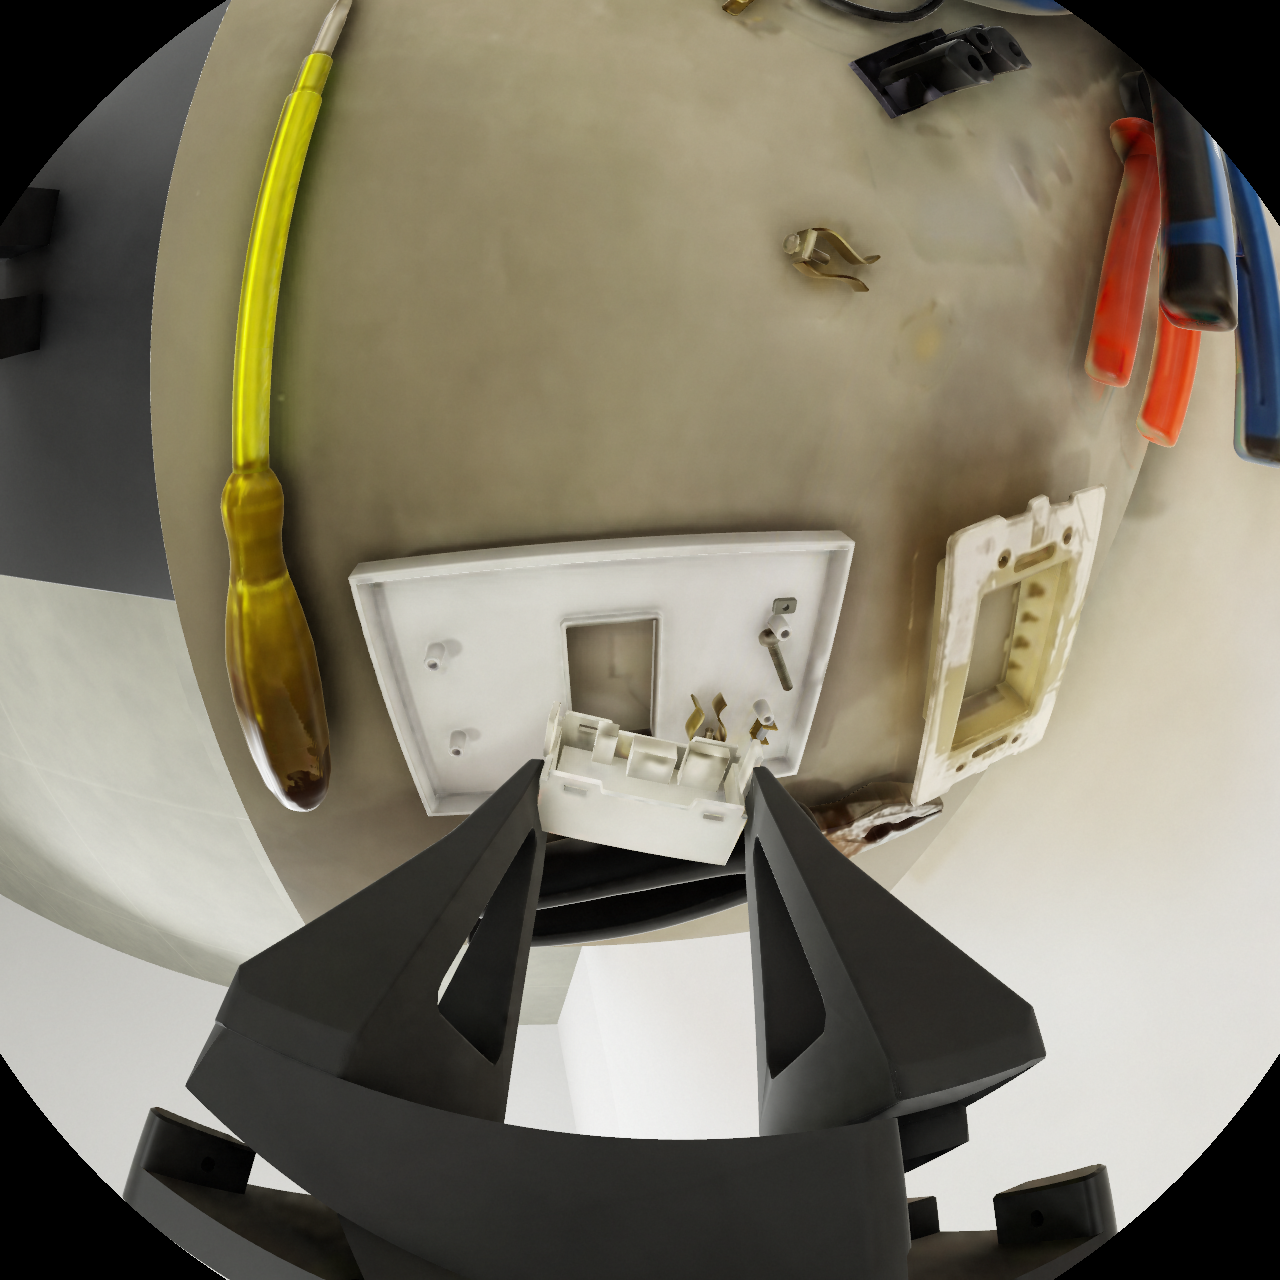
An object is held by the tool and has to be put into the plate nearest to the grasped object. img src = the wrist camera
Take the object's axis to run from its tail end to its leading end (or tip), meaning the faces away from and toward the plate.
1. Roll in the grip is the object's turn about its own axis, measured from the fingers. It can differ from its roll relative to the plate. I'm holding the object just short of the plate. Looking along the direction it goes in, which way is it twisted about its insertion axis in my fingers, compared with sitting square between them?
Clockwise
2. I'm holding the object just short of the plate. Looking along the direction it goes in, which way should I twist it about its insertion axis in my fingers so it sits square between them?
Counterclockwise
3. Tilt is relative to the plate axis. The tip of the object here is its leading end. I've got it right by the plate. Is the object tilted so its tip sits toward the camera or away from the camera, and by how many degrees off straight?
Tip away from the camera, 10.4°
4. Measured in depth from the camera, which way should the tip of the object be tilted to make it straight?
Toward the camera
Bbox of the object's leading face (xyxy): [549, 706, 744, 806]
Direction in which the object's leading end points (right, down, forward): [0.06, -0.42, 0.91]
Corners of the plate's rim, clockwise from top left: (354, 584), (848, 549), (794, 771), (432, 813)
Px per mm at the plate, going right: 3.8
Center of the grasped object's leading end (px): (643, 760)
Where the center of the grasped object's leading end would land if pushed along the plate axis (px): (628, 698)
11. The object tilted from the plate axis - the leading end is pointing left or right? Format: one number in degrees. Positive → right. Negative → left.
11.3
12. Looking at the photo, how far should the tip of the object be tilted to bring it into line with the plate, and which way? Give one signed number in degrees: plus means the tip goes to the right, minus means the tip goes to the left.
-11.3°
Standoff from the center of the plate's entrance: 23.2 mm
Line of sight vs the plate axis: 39.9 deg
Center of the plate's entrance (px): (615, 700)
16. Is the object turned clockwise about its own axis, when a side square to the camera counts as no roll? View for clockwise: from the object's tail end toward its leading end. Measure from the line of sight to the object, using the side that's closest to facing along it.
Yes
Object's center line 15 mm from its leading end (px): (640, 803)
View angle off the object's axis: 37.8 deg
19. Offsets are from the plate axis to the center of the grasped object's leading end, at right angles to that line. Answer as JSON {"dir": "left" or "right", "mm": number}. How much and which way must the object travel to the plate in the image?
{"dir": "left", "mm": 3.5}
